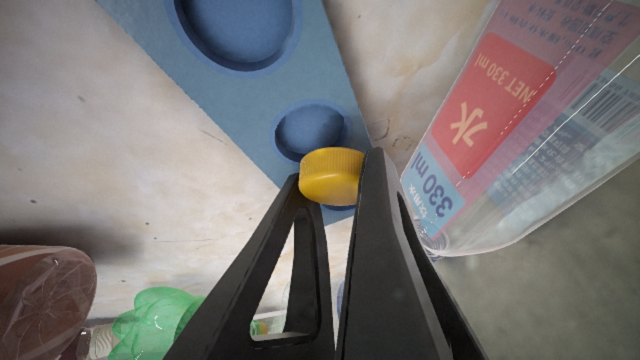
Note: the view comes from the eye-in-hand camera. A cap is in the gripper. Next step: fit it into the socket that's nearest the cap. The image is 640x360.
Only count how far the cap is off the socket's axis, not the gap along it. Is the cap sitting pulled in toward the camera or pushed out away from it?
Pushed out away from the camera, 5.6 mm.
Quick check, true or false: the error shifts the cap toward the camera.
False
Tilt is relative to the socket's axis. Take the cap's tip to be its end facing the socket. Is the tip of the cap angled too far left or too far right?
Too far right
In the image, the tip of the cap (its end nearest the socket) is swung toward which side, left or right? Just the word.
right
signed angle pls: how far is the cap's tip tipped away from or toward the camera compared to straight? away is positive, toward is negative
-12°
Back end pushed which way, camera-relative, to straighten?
Toward the camera.
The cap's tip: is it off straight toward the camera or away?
Toward, by 12°.
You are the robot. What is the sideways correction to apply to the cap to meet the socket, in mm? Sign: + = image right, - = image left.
-6.8 mm
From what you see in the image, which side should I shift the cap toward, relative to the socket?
The left
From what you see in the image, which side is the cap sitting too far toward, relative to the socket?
The right
